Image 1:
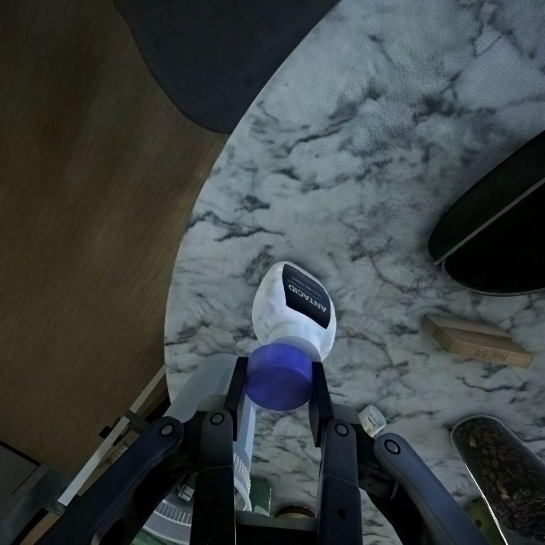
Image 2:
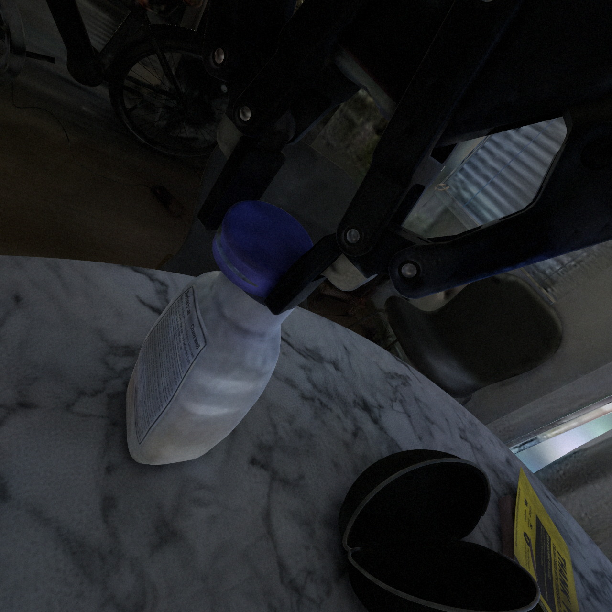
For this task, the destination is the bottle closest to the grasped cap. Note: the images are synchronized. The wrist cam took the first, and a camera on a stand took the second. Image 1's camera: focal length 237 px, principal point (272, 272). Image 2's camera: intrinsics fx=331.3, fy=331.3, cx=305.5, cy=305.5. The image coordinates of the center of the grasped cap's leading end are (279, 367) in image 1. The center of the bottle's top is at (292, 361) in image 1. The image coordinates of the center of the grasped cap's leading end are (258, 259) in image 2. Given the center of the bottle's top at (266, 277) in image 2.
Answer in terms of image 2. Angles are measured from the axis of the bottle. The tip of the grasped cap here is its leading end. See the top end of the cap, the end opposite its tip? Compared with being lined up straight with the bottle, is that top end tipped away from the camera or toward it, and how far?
Toward the camera, 10 degrees.
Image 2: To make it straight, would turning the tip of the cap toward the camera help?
Yes
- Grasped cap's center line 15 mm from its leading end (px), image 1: (278, 390)
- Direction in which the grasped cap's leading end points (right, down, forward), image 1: [0.06, -0.47, 0.88]
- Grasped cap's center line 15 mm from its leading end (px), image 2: (274, 234)
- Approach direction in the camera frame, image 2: [-0.57, 0.63, 0.53]
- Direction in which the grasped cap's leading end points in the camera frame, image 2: [-0.51, 0.54, 0.67]
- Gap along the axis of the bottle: 4.5 mm
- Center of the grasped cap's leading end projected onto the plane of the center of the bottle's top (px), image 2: (252, 266)
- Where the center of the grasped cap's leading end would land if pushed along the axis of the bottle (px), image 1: (280, 362)
